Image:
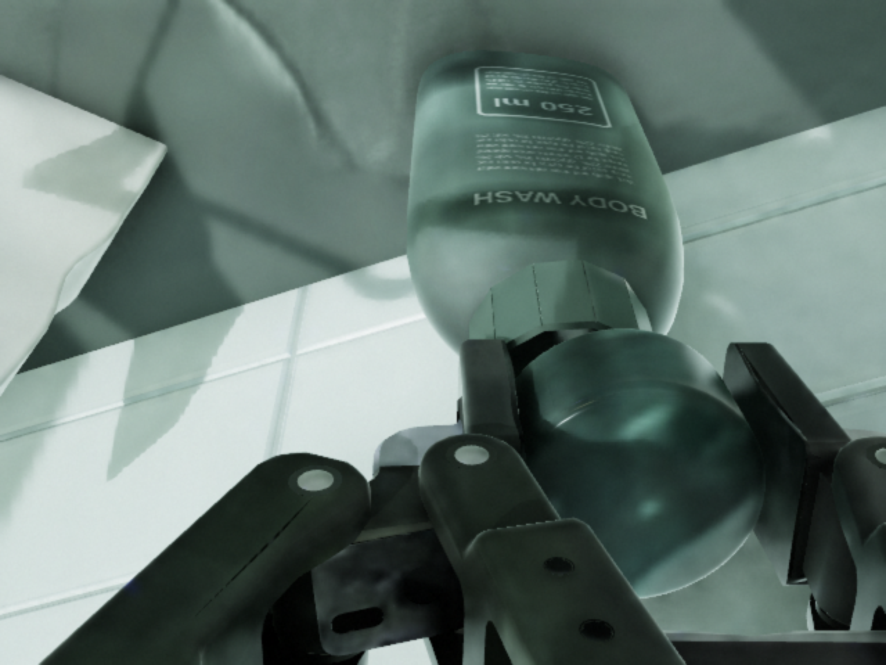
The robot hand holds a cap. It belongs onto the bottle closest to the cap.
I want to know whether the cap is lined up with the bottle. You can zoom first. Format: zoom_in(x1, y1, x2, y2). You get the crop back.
zoom_in(336, 115, 886, 665)
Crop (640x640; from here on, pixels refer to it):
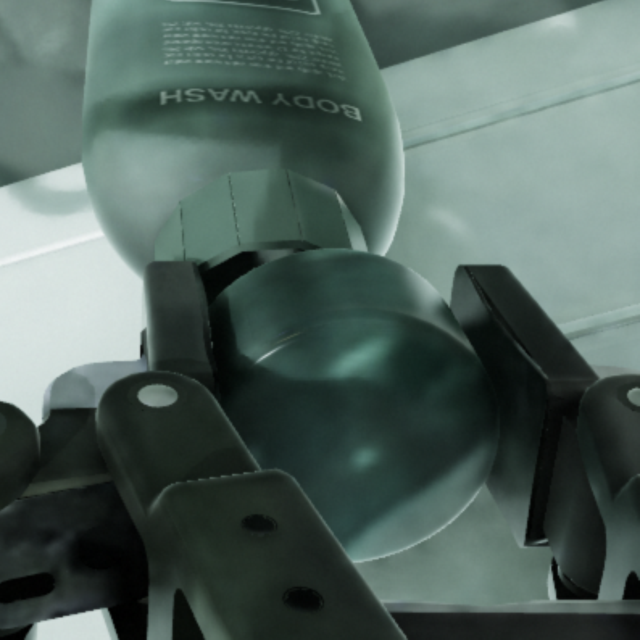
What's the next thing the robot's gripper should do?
Tilt the cap's rear end 3° left and 11° away from the camera, pivoting on its leading end. Shift the cap 6.3 mm left and 1.9 mm towards the camera. Then slide it straight on.
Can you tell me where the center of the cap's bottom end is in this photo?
[322, 361]
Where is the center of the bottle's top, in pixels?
[270, 334]
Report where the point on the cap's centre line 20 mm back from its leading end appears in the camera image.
[350, 436]
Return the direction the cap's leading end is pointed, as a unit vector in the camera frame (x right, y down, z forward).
[-0.02, -0.38, 0.92]
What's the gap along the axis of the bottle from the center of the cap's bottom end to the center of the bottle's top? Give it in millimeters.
5.7 mm
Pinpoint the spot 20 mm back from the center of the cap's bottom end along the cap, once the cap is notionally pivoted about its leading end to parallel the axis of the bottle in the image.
[345, 461]
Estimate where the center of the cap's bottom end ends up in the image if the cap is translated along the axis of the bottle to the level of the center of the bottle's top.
[316, 336]
